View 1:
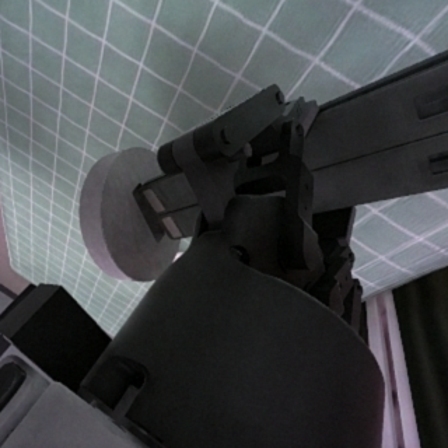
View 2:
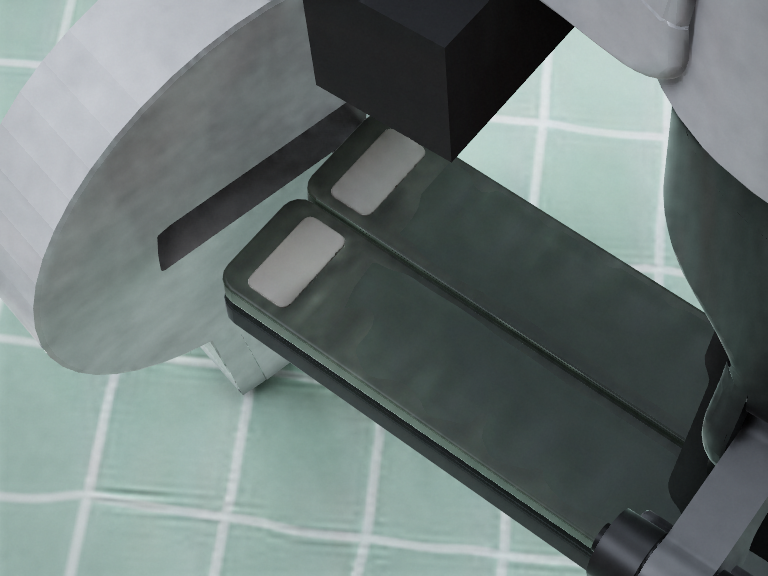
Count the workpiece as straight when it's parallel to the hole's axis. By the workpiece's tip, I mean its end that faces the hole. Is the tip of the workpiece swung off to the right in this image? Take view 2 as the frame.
No.
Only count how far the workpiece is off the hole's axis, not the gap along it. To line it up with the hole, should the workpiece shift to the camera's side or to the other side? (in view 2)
the camera's side
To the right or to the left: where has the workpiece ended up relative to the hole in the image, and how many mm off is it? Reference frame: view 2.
To the right, 1.4 mm
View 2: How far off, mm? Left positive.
-1.4 mm
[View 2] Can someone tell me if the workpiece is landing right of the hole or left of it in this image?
It's landing right of it.
